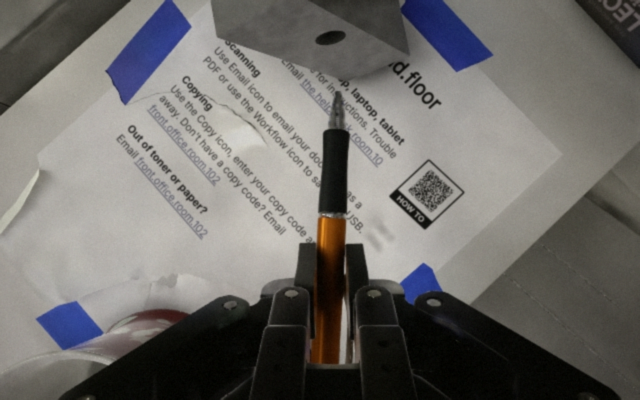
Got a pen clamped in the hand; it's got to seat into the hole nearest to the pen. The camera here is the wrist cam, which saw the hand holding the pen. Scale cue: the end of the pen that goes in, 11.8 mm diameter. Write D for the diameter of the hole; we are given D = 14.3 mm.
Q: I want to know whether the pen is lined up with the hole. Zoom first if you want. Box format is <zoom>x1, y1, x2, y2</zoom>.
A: <zoom>220, 0, 490, 270</zoom>
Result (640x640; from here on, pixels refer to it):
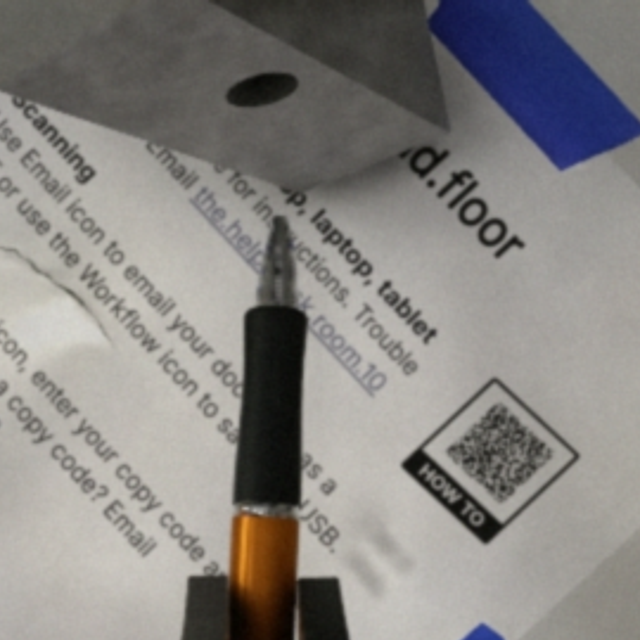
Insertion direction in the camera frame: [-0.19, -0.98, 0.08]
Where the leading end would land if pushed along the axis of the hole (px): [252, 72]
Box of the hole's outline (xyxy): [225, 72, 298, 107]
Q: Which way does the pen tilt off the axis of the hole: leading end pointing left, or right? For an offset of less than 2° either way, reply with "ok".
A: Right
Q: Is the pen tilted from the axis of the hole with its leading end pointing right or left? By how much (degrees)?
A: Right, 13.5°
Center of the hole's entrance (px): [262, 90]
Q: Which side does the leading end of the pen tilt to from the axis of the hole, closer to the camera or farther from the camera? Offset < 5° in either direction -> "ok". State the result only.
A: ok
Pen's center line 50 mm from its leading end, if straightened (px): [333, 484]
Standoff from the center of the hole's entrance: 28 mm
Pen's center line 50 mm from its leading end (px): [267, 488]
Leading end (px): [281, 217]
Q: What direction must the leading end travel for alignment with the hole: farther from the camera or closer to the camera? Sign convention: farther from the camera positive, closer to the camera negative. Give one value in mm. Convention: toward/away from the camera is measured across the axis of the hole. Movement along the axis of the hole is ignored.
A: 9
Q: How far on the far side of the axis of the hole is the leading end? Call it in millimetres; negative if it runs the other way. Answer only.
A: -9
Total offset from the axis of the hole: 9 mm
